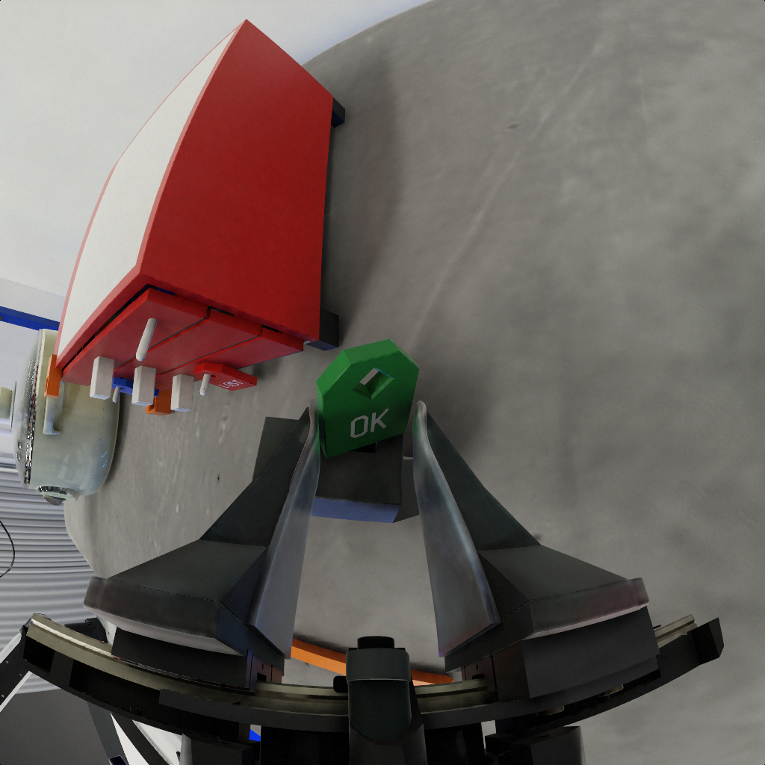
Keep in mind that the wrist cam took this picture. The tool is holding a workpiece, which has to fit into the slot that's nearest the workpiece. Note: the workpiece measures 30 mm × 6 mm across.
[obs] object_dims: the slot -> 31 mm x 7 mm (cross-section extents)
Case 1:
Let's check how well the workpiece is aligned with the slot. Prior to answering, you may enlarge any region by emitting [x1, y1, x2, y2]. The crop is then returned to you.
[260, 290, 480, 510]
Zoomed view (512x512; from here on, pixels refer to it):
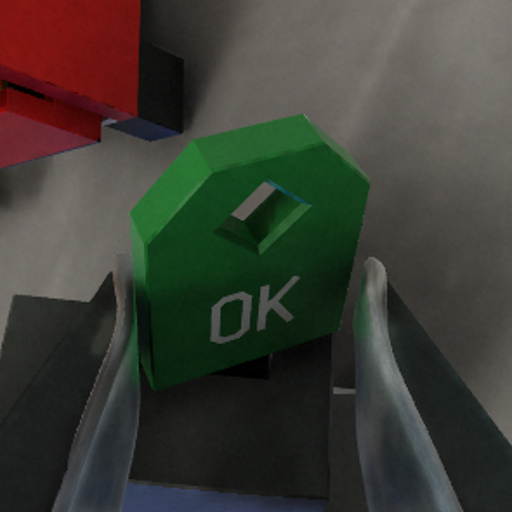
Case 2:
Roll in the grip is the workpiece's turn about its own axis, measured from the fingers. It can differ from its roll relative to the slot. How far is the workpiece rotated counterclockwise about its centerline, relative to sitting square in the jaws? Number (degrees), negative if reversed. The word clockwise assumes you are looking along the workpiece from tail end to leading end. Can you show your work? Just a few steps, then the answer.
Across its leading end, its midline runs from (146,376) to (331,316)
Square in the fingers, that would run from (140,342) to (342,348)
So it's rolled about 24° counterclockwise
Answer: 24
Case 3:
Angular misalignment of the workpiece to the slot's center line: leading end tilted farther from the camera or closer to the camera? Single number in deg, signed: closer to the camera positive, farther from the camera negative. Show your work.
Leading end at (241,346)
30 mm back along its center line: (253,202)
If it were straight, that would be at (251,240)
The difference has a component of 40.4 px farther from the camera
At about 6.99 px/mm, that's 40.4 / 6.99 = 5.8 mm
Its tail end leans asin(5.8 / 30) = 11° that way, so its leading end points closer to the camera
Answer: 11
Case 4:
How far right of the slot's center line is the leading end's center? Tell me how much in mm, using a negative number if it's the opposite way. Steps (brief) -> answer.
Leading end at (241,346), slot at (171,349)
Gap along the axis ≈ 5.3 mm
Pushed straight in, it lands at (240,360)
Its miss has a component of 69.4 px right
Scale that way ≈ 6.49 px/mm
Offset = 69.4 / 6.49 = 10.7 mm
Answer: 10.7
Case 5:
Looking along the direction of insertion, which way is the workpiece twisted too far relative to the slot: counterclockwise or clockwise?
counterclockwise
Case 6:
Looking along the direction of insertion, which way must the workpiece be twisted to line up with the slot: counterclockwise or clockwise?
clockwise
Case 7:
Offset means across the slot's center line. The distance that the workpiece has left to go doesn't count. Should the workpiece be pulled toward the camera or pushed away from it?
pushed
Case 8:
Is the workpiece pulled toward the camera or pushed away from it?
pulled
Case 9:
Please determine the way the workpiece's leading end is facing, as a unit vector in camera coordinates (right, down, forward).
[-0.08, 0.70, 0.71]
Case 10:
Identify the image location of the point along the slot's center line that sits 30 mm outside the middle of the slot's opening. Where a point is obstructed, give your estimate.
(162,249)
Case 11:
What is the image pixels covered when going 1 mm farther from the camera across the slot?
5.9
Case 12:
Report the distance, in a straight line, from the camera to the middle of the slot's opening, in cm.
13.4 cm
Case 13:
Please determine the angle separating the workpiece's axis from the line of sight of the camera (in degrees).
36°
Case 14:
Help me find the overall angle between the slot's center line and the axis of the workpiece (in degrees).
11°
